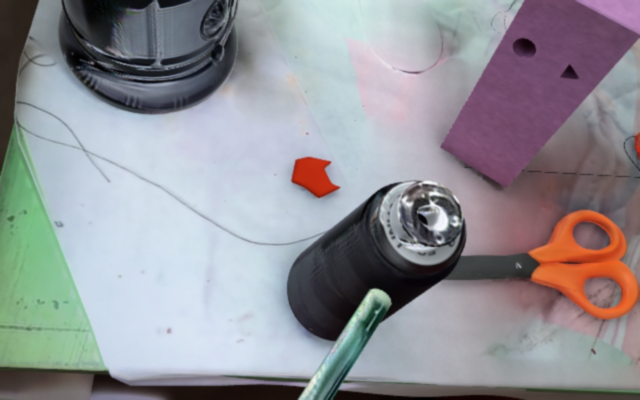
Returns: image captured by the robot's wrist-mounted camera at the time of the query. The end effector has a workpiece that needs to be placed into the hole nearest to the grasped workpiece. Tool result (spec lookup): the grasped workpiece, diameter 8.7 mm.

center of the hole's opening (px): (524, 48)
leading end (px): (381, 295)
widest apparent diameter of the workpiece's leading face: 26 px
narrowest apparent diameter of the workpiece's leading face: 10 px
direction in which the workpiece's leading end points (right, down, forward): [0.55, -0.71, 0.45]
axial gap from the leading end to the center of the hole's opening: 136.9 mm
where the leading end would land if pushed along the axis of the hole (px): (537, 52)
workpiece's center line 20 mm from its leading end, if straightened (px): (350, 343)
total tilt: 1°
